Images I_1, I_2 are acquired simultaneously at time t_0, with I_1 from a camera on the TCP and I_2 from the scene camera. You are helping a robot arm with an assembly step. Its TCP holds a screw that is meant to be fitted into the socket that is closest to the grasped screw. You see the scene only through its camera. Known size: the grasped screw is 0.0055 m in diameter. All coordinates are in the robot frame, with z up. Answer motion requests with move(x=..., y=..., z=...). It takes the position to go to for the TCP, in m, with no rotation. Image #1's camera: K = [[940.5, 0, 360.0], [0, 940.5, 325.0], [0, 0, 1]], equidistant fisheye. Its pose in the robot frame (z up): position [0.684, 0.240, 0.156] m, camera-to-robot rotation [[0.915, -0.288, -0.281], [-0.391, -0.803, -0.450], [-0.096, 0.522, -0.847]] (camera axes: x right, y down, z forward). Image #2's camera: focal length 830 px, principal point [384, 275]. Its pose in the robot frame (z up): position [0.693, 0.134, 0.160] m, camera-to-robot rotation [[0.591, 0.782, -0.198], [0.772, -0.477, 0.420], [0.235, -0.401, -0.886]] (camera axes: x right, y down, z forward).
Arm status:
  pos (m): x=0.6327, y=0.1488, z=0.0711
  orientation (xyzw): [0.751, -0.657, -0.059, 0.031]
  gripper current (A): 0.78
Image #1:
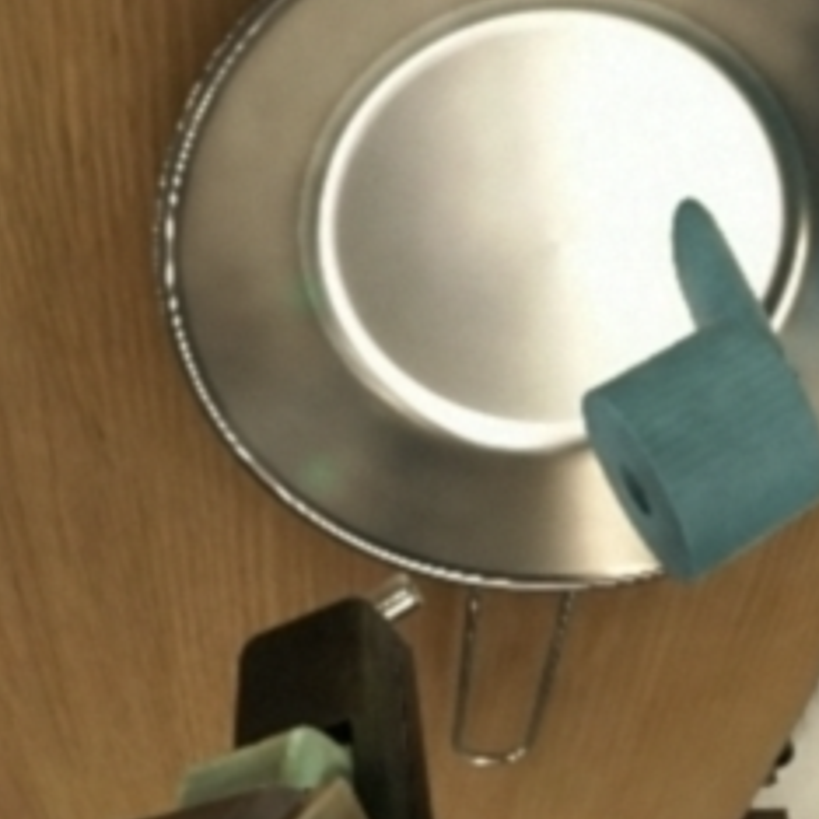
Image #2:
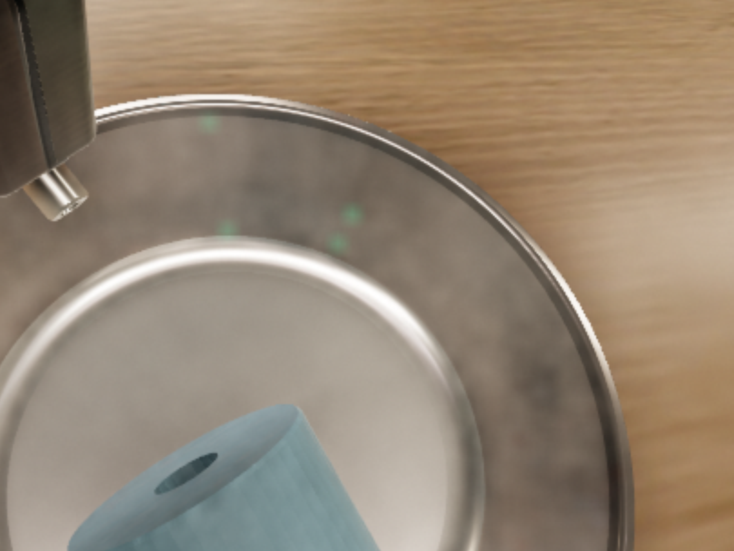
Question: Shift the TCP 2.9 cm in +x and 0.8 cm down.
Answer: move(x=0.6617, y=0.1488, z=0.0631)
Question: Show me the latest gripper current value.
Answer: 0.78 A
